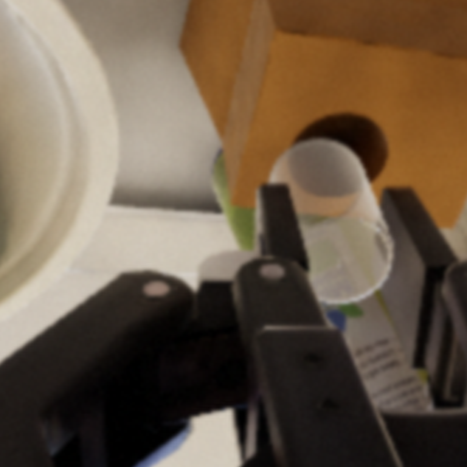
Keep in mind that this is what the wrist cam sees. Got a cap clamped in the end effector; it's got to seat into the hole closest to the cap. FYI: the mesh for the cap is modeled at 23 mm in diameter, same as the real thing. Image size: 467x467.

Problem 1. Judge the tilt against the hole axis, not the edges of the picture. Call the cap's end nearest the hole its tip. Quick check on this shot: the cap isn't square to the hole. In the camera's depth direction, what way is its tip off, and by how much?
Away from the camera, 11.4°

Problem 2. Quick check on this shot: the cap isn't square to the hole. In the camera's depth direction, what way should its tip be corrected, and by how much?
Toward the camera, 11.4°

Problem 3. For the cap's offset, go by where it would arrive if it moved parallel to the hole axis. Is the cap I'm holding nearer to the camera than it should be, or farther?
It's farther than it should be.

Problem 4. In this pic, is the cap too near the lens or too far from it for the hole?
Too far

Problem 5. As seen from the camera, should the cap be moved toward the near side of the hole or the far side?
near

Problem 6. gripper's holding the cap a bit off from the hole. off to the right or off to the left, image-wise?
to the left

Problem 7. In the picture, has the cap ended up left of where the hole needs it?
Yes

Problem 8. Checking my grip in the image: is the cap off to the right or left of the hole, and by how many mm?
Left, 7 mm
